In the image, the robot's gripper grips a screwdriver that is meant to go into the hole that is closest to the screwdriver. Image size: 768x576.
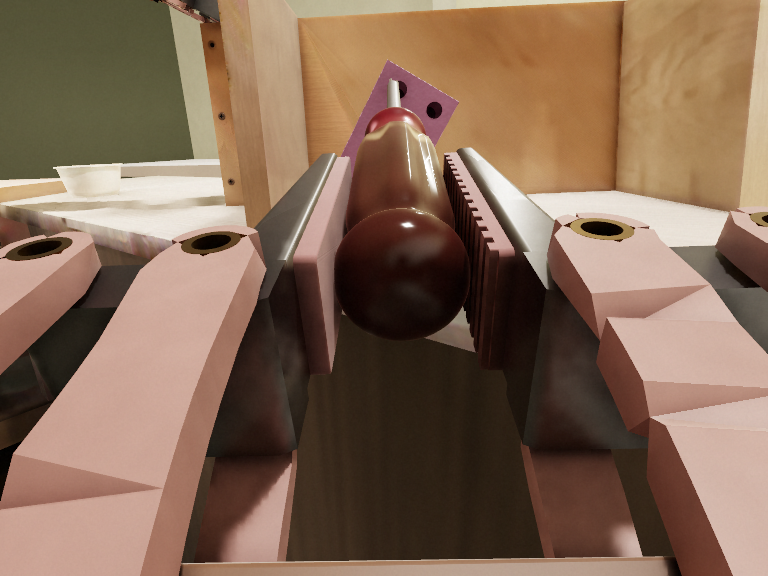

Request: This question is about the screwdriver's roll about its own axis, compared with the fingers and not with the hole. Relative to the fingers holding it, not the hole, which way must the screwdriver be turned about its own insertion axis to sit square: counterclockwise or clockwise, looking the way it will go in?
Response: Counterclockwise
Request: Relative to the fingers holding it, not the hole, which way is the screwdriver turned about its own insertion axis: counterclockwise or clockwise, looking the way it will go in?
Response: Clockwise
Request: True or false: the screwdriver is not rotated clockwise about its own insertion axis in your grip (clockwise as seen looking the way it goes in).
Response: False
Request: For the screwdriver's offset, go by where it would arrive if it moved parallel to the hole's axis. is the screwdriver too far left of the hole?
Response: yes
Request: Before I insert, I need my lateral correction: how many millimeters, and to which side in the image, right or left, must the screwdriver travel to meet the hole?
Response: 4 mm, right
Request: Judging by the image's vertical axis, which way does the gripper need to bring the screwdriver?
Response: Down
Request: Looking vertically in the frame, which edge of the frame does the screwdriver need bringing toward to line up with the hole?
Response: The bottom edge
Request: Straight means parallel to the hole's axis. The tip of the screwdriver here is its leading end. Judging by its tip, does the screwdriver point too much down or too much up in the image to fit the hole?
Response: up
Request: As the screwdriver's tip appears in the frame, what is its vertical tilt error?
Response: Tip tilted up
